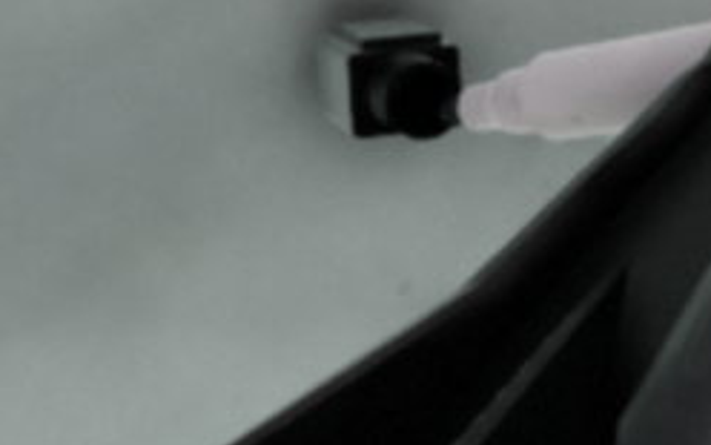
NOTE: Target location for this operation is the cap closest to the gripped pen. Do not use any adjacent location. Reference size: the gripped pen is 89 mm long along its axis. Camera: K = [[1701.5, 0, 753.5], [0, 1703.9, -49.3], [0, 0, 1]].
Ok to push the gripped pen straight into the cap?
No. Swing the gripped pen's back end 24.6 degrees left and 10.7 degrees down in the image, pivoting on its leading end. Then slide it straight in.
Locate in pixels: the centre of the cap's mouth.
(424, 101)
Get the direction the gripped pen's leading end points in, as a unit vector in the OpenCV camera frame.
[-0.73, 0.16, 0.66]
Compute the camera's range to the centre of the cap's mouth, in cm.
20.4 cm
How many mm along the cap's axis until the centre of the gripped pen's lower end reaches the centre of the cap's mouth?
Hard to tell when looking along the axis: probably 0 to 13 mm. A side view would settle it.
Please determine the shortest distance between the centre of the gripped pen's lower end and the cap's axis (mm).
0 mm
